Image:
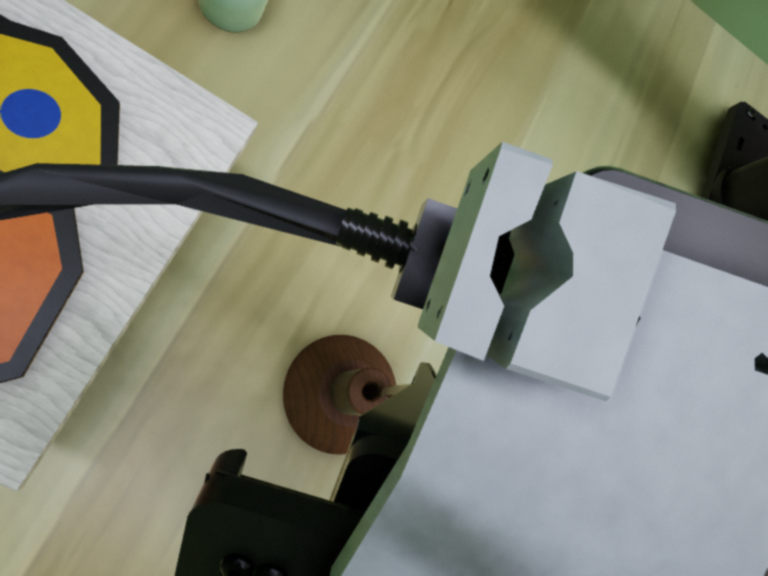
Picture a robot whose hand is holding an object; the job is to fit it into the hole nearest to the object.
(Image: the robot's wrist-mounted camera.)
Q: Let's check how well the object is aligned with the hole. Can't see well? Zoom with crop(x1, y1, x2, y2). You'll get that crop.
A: crop(330, 340, 430, 440)
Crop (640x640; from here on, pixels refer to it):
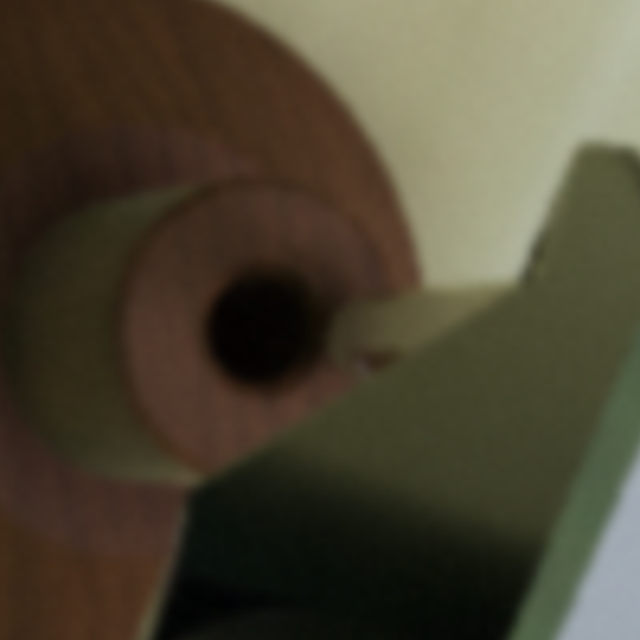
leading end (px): (366, 338)
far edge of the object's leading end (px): (406, 336)
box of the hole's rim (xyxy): [204, 269, 318, 392]

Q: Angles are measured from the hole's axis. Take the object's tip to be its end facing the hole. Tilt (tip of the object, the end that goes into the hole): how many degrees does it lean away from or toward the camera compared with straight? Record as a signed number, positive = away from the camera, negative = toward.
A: 13°

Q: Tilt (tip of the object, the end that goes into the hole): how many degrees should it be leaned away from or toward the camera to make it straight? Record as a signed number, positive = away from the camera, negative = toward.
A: -13°
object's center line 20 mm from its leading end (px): (397, 338)
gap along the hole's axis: 1.6 mm
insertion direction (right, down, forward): [-0.33, 0.19, 0.92]
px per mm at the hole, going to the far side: 11.3

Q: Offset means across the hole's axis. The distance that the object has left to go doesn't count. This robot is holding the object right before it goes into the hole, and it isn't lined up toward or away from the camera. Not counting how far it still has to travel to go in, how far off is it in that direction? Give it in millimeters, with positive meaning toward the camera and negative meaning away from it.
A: -8.8 mm
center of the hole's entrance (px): (262, 330)
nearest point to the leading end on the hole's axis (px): (268, 330)
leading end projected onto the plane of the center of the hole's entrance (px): (360, 339)
